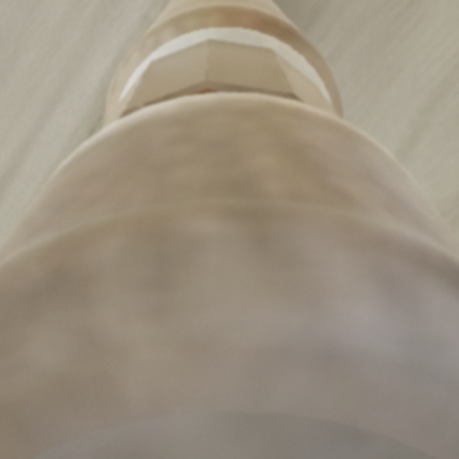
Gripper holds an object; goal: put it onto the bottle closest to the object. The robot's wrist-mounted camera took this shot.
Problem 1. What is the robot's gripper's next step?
It's lined up and straight, so guide it straight on.

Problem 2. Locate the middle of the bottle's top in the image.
(223,232)

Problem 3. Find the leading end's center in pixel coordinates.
(230,291)

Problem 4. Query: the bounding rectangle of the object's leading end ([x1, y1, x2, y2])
[21, 89, 441, 450]

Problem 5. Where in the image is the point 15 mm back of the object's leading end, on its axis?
(231,365)

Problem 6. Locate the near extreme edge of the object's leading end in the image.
(225,89)

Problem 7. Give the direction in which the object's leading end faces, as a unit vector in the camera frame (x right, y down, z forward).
[0.00, -0.30, 0.95]

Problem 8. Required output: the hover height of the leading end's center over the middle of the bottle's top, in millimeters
17

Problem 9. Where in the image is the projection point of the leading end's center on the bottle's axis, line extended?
(224,290)

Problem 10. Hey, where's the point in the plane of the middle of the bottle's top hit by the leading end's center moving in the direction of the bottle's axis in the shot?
(228,232)
